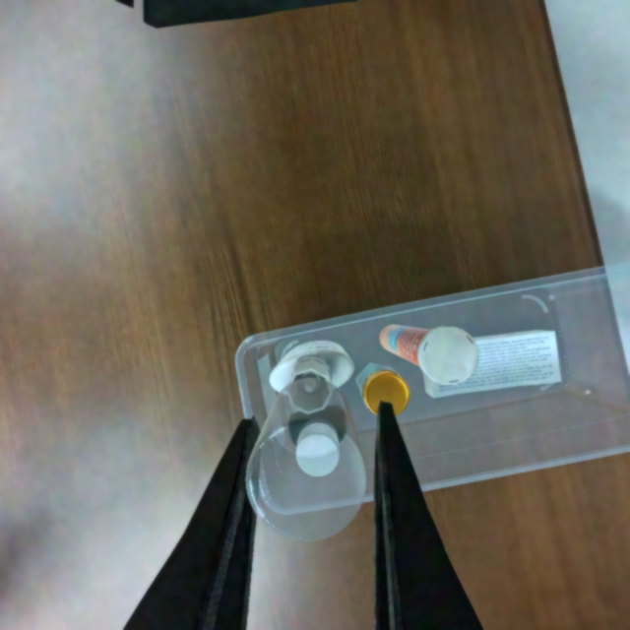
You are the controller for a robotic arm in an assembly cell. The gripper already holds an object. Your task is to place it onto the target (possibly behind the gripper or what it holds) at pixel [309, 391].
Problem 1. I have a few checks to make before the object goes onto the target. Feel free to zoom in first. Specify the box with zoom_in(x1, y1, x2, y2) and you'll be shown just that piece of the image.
zoom_in(230, 330, 430, 530)
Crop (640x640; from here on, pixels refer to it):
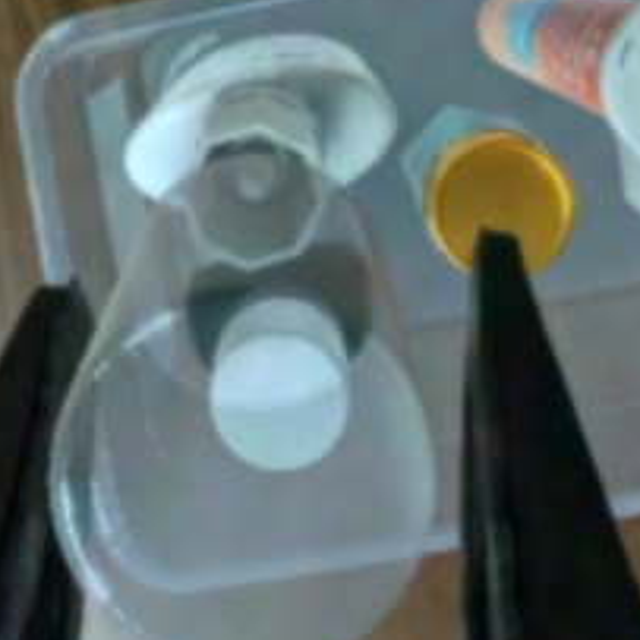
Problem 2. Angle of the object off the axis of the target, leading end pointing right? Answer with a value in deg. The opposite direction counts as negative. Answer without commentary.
0
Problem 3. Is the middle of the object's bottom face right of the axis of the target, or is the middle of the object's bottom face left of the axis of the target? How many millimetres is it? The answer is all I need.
Right, 2.4 mm
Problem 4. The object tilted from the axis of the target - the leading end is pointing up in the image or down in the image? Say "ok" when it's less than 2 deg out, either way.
ok
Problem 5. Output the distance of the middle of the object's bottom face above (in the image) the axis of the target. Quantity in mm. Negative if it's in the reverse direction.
2.6
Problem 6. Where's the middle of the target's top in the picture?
(252, 197)
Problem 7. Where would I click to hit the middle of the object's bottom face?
(257, 280)
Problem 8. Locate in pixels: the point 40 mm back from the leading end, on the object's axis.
(245, 445)
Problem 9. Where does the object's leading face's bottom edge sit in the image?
(257, 409)
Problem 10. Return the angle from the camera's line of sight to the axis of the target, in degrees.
14 deg
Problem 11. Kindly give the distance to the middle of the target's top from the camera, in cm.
17.6 cm
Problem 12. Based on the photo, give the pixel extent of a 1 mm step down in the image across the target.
5.7
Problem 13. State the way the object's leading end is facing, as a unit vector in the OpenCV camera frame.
[0.01, 0.00, 1.00]
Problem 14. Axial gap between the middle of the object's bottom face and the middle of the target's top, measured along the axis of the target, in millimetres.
Can't tell exactly from nearly end-on: about 40 to 59 mm. A look from the side would help.
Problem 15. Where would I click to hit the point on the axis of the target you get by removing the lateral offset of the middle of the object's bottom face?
(238, 302)
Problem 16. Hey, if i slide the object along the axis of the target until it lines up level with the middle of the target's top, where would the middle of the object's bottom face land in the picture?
(266, 182)
